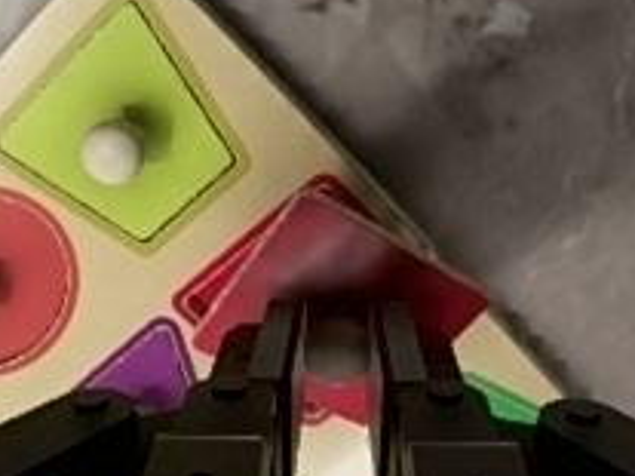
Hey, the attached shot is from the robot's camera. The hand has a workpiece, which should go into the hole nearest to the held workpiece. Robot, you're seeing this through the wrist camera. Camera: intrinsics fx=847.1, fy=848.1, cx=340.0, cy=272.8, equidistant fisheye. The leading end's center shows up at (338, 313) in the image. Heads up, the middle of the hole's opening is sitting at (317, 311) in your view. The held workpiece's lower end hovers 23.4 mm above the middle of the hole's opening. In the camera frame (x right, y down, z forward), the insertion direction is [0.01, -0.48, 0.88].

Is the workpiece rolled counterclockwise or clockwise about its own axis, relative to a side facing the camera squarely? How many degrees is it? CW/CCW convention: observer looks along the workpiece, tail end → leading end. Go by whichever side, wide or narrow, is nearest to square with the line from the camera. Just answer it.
33 deg clockwise
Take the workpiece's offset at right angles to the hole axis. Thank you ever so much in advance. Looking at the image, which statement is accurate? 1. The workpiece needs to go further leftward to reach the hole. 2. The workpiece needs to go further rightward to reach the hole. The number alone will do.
1
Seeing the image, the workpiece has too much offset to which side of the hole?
The right
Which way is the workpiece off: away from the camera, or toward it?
toward
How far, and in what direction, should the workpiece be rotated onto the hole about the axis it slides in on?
15 degrees clockwise
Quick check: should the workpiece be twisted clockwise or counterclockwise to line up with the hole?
clockwise
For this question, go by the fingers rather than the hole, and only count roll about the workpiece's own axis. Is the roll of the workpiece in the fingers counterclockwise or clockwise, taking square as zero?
Clockwise
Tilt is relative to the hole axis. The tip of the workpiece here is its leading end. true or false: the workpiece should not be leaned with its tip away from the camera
false
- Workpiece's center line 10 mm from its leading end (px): (337, 349)
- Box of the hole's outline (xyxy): [181, 183, 454, 419]
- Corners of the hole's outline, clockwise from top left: (181, 302), (324, 183), (454, 318), (311, 419)
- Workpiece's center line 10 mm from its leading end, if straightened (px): (337, 342)
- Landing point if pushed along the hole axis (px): (339, 256)
